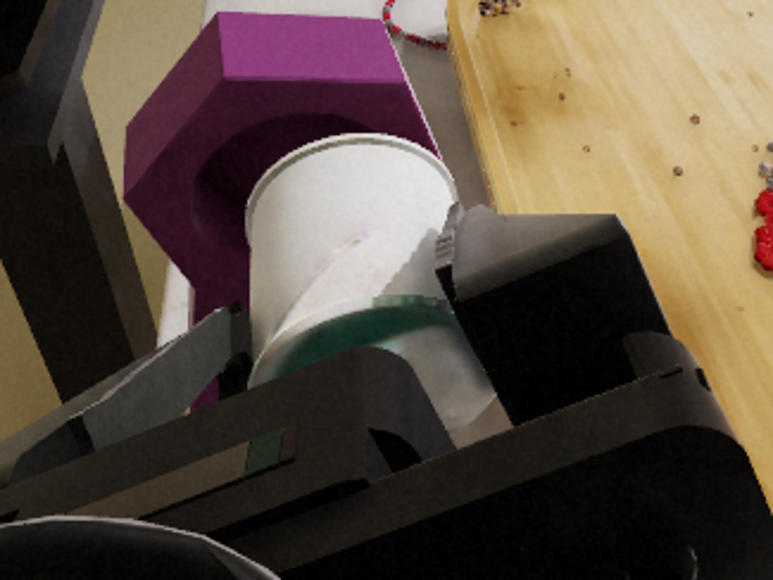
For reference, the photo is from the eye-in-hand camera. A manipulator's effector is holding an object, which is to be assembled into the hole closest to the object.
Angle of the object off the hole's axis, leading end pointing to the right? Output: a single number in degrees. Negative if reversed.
4
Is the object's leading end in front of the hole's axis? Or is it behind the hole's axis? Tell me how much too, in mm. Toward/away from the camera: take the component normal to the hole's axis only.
In front, 4.7 mm
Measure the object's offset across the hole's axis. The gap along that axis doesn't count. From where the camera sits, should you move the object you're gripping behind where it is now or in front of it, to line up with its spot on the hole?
Behind
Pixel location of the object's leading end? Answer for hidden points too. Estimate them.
(352, 213)
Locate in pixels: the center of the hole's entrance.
(298, 198)
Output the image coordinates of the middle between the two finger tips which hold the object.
(361, 279)
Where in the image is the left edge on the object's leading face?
(246, 233)
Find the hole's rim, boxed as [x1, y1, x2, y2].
[189, 113, 402, 273]
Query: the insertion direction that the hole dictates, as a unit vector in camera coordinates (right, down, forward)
[-0.22, -0.56, 0.80]
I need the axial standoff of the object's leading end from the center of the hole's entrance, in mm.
14.0 mm
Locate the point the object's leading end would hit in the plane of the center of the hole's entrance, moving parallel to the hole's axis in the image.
(342, 173)
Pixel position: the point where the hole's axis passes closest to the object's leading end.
(306, 239)
